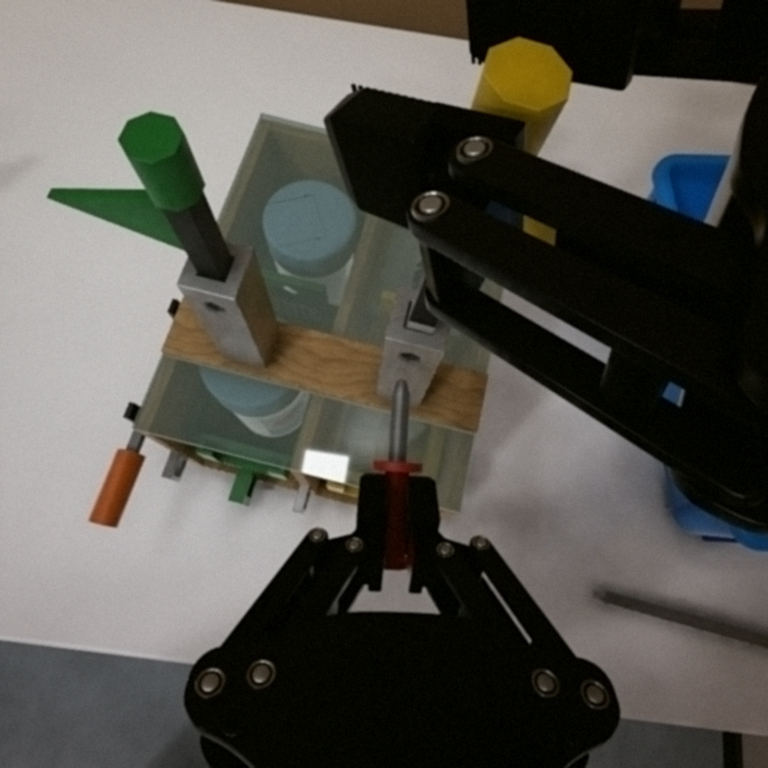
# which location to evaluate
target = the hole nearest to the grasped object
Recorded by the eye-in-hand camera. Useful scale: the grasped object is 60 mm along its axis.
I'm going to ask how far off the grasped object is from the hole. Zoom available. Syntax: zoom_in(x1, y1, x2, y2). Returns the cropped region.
zoom_in(330, 300, 490, 460)
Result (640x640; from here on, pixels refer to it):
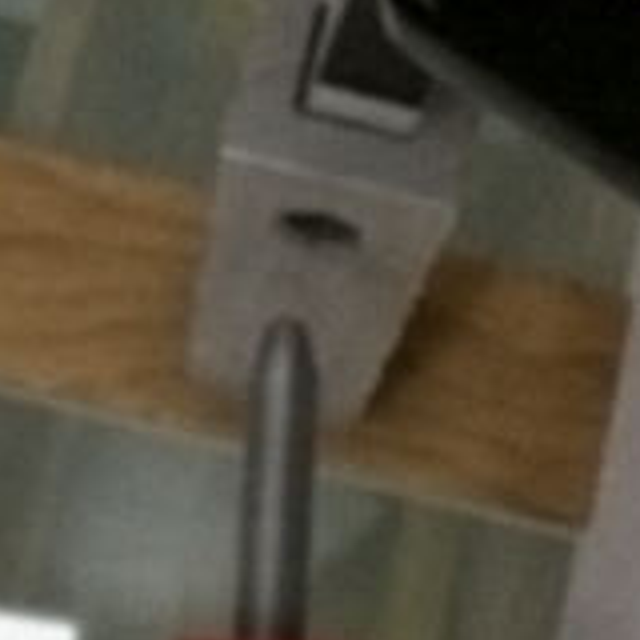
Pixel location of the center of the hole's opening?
(321, 232)
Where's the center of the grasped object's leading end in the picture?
(287, 320)
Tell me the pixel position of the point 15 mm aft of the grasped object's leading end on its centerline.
(277, 500)
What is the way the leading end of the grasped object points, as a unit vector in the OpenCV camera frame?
[0.06, -0.99, 0.14]
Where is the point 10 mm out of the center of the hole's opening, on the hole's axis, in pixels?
(295, 339)
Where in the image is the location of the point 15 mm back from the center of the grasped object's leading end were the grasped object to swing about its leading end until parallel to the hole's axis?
(244, 490)
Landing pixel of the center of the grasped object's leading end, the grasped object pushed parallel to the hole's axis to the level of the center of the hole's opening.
(313, 216)
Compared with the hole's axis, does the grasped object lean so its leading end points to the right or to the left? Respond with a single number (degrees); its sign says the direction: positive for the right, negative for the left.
-11
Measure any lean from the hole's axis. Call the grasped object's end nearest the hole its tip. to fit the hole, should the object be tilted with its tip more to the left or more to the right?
right
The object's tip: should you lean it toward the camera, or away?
away
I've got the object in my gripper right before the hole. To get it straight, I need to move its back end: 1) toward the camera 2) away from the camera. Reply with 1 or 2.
1
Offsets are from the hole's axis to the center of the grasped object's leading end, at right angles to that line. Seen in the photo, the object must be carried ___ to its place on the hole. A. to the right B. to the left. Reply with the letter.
A
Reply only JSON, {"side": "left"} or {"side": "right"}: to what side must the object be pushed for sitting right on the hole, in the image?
{"side": "right"}
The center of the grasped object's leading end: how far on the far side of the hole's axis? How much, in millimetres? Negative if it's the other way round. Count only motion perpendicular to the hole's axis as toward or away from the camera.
-3.0
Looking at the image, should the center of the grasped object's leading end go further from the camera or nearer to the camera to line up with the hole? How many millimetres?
3.0 mm further
